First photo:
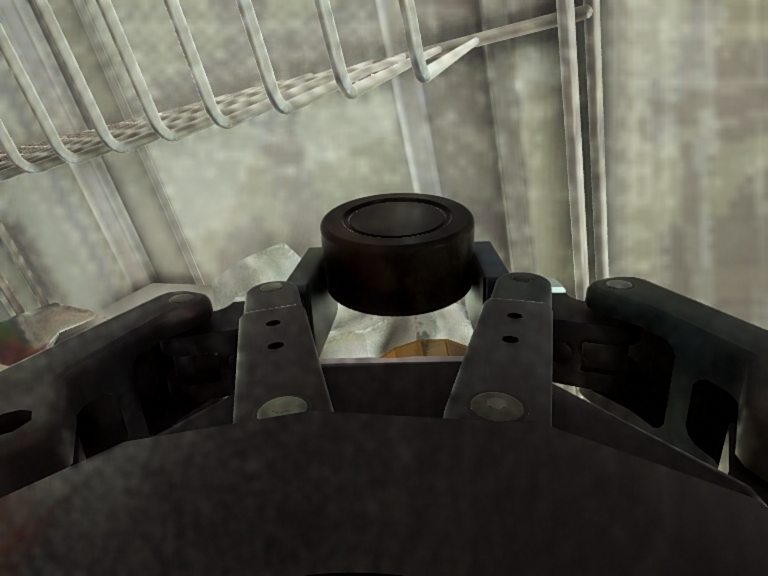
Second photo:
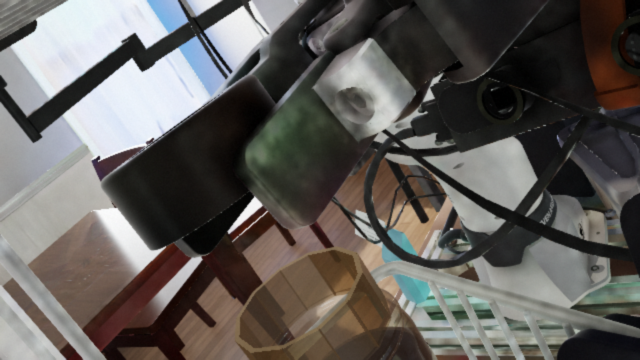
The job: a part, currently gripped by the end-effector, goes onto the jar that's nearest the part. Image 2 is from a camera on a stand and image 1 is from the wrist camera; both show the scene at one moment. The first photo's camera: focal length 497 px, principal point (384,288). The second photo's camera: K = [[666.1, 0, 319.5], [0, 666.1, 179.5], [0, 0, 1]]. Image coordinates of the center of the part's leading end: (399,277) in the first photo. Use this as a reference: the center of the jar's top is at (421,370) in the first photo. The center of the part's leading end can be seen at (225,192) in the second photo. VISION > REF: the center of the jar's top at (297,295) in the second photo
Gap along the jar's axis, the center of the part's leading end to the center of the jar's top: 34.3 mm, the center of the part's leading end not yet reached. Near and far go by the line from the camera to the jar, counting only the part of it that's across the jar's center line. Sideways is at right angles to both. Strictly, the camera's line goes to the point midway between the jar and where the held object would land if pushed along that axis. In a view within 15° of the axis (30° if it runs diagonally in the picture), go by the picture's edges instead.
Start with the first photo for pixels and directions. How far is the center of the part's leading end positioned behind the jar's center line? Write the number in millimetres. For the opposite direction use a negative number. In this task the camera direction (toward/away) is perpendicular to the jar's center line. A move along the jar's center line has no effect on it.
0.0

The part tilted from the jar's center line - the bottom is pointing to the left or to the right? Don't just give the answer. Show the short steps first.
Bottom at (399,277)
10 mm back along its center line: (398,247)
If it were straight, that would be at (392,247)
The difference has a component of 5.9 px to the right
At about 3.44 px/mm, that's 5.9 / 3.44 = 1.7 mm
Its tail end leans asin(1.7 / 10) = 10° that way, so its bottom points to the left
=> Left

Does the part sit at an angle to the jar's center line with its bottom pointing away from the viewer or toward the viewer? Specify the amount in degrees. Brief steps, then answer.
If it were straight, the part would be seen about 66° from end-on
It's seen about 62° from end-on
Its tail end leans 66 - 62 = 4° toward the viewer, so its bottom points away from the viewer
=> 4 deg away

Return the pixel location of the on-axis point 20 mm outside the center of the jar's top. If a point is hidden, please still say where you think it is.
(409,318)

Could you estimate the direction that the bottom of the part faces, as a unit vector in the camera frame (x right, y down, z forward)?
[0.04, 0.88, 0.48]

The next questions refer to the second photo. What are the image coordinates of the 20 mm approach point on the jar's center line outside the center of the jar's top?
(256,237)

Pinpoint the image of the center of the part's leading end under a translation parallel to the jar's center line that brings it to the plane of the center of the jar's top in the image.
(297,295)

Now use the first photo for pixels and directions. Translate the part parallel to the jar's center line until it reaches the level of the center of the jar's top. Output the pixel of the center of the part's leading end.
(420,370)
